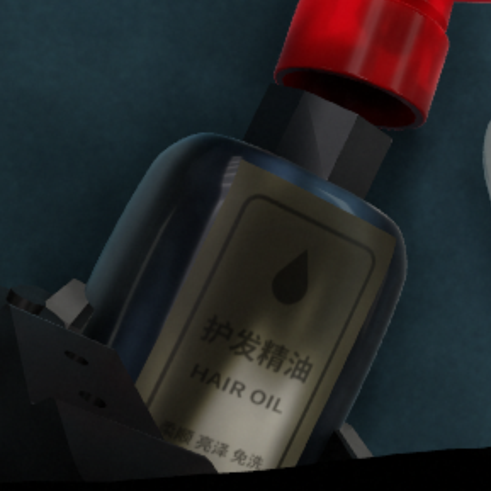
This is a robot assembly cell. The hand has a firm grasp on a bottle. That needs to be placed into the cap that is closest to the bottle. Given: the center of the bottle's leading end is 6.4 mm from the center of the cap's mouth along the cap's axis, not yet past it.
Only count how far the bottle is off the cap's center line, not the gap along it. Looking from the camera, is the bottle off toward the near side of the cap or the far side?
Near side
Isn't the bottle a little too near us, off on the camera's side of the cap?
Yes
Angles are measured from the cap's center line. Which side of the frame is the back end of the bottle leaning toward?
Left
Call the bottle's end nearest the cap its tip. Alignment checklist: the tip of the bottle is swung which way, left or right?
right
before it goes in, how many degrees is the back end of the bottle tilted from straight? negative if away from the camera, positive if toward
-4°
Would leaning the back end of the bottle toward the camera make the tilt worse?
No
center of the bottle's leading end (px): (330, 115)
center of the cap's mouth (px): (348, 100)
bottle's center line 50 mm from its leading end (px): (212, 360)
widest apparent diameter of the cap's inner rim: 140 px
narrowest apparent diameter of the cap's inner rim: 40 px
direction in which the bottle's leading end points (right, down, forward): [0.44, -0.90, 0.05]
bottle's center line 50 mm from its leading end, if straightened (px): (244, 376)
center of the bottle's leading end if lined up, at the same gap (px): (338, 130)
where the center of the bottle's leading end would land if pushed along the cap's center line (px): (340, 84)
